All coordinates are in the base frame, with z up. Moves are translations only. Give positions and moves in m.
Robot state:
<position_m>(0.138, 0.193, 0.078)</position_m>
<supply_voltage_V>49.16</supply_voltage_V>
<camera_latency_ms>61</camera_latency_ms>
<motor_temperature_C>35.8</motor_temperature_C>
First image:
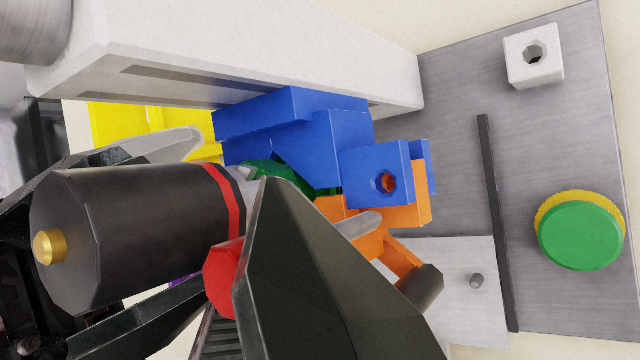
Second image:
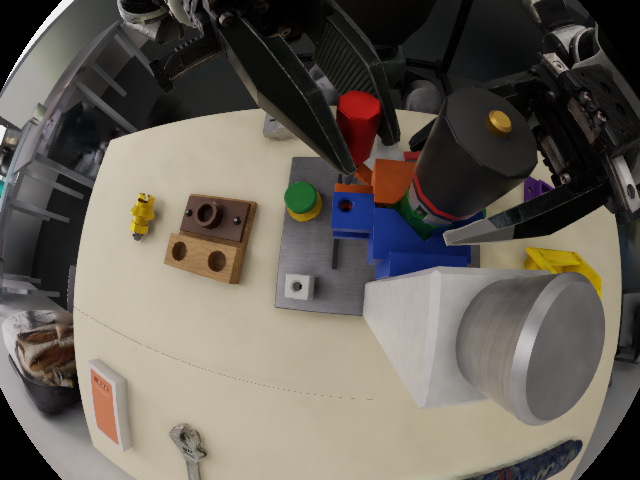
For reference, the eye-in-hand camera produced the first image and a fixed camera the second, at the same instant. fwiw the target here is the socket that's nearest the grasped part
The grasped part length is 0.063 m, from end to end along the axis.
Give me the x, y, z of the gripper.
(0.138, 0.193, 0.078)
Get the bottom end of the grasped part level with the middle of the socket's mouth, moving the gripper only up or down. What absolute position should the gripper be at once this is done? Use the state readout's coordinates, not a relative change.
(0.138, 0.193, 0.070)
